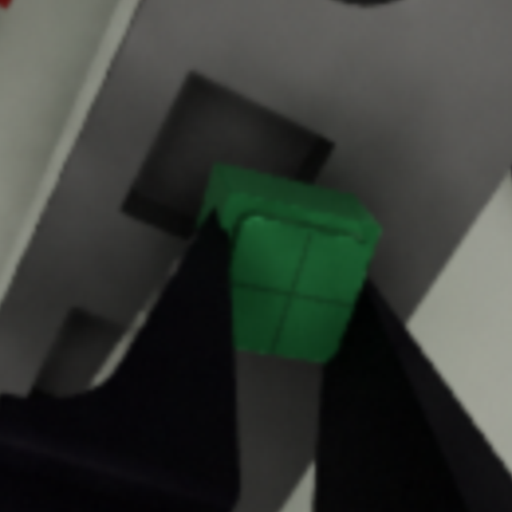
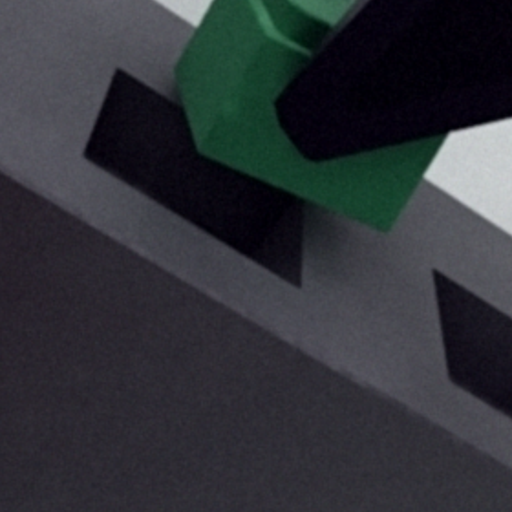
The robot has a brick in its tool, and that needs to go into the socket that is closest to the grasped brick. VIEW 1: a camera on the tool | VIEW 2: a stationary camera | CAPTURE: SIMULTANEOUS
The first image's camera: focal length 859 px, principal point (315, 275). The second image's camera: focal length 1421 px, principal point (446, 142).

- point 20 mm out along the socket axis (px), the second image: (285, 63)
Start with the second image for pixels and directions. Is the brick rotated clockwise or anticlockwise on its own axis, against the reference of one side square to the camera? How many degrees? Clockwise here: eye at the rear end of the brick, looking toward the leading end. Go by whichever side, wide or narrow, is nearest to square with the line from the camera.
21° anticlockwise
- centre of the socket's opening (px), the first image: (227, 177)
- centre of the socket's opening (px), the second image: (204, 172)
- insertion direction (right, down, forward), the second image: [-0.60, 0.75, 0.26]
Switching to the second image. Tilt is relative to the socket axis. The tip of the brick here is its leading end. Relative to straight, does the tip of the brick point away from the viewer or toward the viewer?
toward
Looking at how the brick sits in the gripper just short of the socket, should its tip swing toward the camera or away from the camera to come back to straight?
Its tip should swing 3° away from the camera.
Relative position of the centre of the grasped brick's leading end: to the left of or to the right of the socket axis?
right
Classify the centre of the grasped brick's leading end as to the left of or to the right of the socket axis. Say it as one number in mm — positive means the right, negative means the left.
6
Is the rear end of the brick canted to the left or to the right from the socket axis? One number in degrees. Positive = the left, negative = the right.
6
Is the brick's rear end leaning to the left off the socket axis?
yes
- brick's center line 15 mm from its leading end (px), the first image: (280, 275)
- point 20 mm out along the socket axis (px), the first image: (233, 215)
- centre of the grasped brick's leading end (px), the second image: (277, 149)
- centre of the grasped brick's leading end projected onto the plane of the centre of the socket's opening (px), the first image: (263, 239)
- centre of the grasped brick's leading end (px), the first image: (265, 247)
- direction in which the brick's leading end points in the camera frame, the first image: [-0.25, -0.40, 0.88]
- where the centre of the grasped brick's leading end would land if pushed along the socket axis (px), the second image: (262, 168)
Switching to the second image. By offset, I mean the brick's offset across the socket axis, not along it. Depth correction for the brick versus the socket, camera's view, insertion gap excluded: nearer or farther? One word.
nearer
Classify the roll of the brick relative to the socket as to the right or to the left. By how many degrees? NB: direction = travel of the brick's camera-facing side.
11° right
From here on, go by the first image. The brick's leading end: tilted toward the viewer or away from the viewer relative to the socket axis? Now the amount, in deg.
2° away
